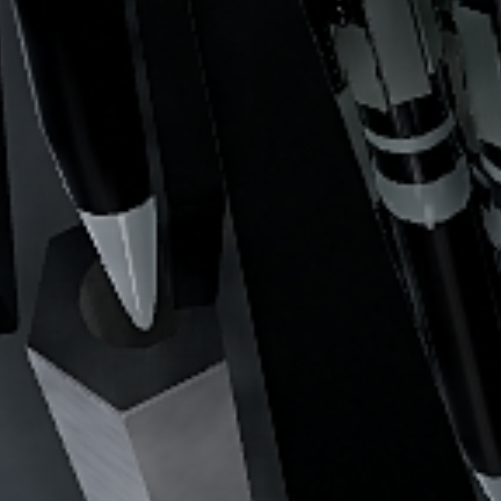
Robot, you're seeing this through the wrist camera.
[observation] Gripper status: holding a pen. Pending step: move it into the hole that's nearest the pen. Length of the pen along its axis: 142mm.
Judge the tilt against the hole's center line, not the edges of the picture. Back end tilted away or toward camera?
away
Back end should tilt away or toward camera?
toward
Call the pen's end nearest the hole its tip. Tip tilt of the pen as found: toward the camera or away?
As found, the tip is tilted 20° toward the camera.
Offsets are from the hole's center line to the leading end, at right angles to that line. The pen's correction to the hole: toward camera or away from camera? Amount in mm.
Away from camera, 4.6 mm.
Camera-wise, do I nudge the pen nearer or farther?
farther
